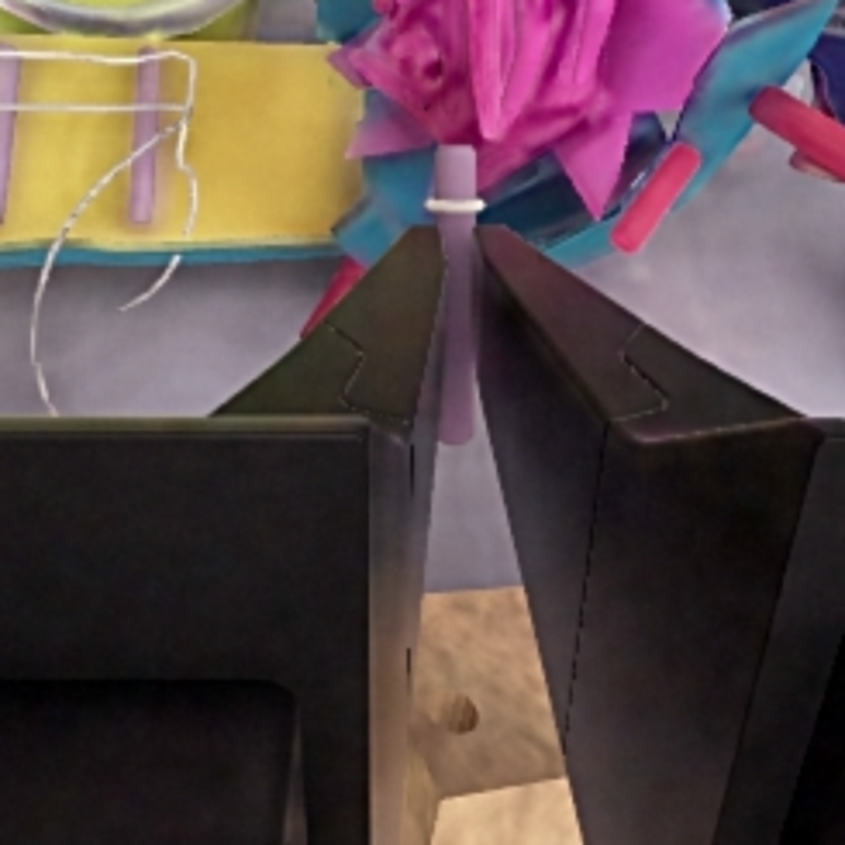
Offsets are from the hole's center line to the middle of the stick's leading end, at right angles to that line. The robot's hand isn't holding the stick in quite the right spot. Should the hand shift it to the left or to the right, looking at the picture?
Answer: It should shift it to the right.
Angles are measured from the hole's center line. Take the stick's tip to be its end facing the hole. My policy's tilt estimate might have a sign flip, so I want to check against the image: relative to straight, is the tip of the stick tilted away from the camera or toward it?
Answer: The tip is tilted toward the camera.
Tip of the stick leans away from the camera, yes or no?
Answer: No
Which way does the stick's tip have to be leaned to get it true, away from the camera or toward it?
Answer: Away
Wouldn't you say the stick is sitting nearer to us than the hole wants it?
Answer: No
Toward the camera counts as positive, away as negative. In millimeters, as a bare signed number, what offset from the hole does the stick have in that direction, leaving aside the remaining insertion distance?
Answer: -4.7
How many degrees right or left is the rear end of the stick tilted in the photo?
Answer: 11° left.
